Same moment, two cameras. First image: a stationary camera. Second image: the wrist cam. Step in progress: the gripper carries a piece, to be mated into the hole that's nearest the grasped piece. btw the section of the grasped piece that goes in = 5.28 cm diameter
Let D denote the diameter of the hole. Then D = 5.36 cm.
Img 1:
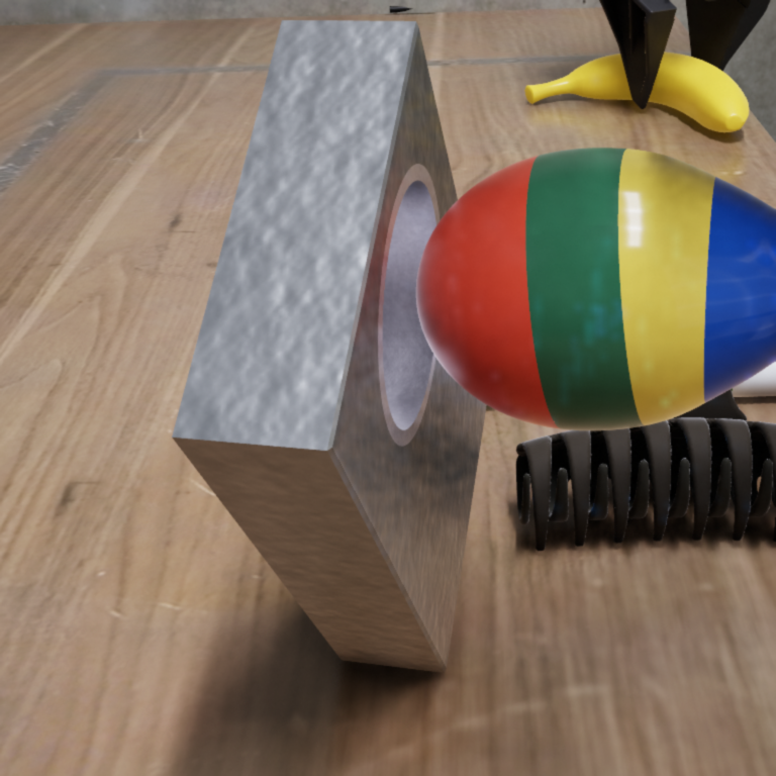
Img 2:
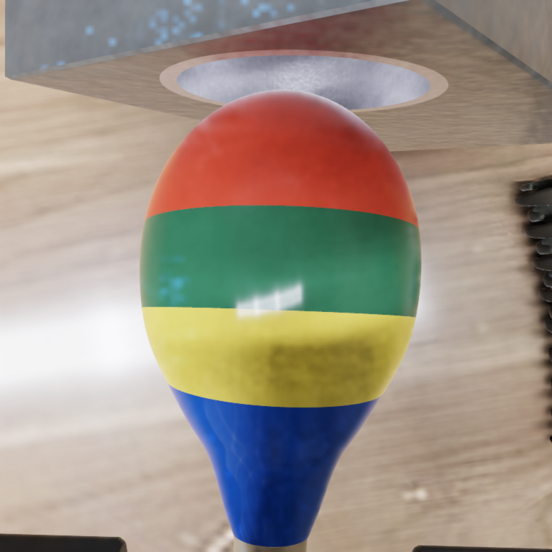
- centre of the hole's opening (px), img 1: (413, 306)
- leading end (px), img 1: (419, 294)
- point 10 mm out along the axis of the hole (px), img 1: (458, 308)
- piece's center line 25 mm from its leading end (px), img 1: (536, 292)
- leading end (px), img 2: (286, 94)
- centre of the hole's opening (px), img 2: (302, 88)
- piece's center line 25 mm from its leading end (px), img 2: (282, 214)
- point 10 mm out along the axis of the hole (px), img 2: (301, 135)
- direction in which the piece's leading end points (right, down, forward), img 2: [0.04, -1.00, 0.02]
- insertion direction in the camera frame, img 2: [0.03, -1.00, -0.07]
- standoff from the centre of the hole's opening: 2.3 mm
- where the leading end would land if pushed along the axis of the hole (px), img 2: (287, 83)
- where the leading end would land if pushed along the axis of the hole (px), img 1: (409, 294)
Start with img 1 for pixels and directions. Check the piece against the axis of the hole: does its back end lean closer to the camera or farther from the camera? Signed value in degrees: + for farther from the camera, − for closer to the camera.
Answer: -2.3
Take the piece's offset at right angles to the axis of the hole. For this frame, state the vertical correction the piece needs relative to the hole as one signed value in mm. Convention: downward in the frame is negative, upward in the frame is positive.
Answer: -2.5 mm
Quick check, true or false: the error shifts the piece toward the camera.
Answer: True
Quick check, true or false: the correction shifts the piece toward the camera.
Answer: False
